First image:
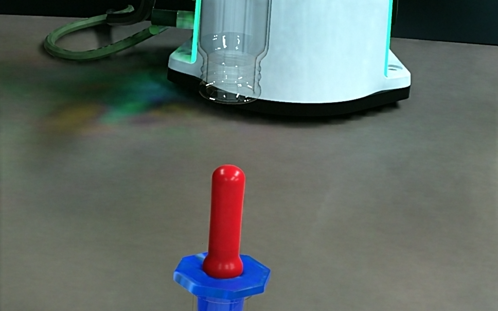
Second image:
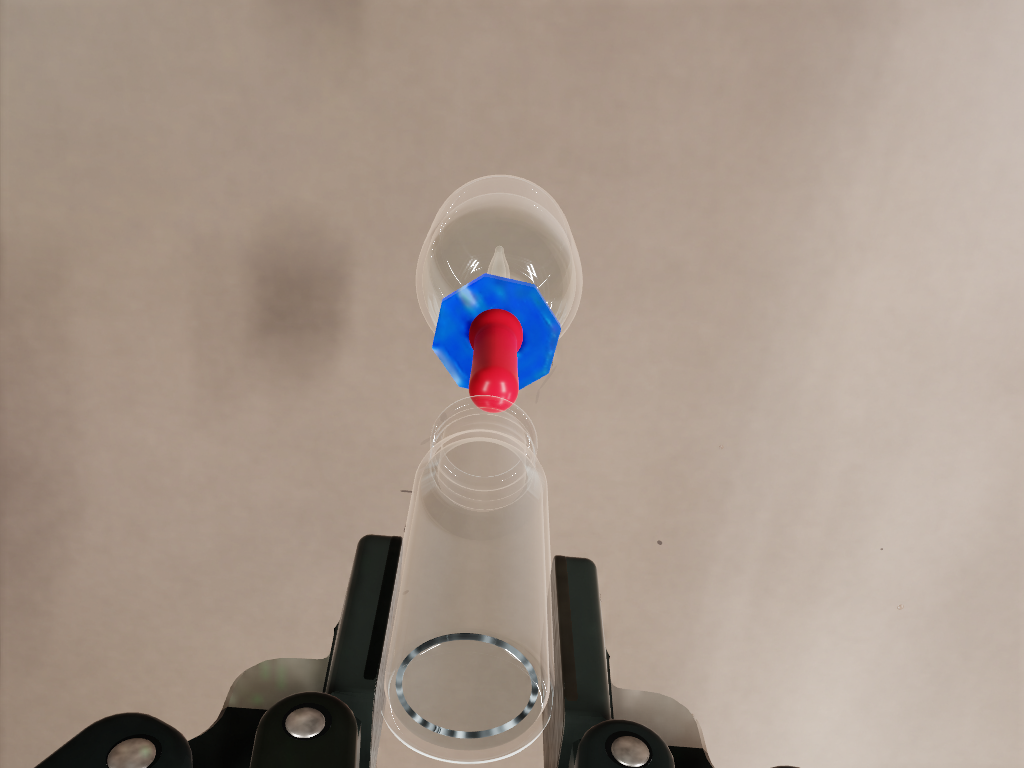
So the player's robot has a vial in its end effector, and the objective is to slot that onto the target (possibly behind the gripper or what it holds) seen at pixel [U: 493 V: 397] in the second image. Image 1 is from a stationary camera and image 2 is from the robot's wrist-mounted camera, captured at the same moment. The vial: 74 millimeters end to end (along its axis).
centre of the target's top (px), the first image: x=229, y=166
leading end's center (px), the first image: x=229, y=93
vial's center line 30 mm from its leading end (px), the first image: x=234, y=17
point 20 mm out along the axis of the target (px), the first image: x=232, y=116
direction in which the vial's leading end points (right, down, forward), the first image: [-0.06, 0.92, 0.39]
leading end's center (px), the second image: x=484, y=439
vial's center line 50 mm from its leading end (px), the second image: x=473, y=594
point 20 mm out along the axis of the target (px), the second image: x=491, y=435
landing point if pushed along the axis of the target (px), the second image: x=487, y=386
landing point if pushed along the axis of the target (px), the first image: x=225, y=163
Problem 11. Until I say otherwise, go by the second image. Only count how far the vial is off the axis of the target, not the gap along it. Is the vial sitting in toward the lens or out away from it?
in
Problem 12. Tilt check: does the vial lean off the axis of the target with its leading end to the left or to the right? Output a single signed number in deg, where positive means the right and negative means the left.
0
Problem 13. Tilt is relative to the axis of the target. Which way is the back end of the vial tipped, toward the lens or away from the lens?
Away from the lens
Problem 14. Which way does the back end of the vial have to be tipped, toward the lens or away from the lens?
Toward the lens
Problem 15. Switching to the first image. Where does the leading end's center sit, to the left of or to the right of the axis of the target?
left
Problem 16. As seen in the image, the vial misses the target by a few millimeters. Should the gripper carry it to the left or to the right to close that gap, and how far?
To the right, 1.6 mm
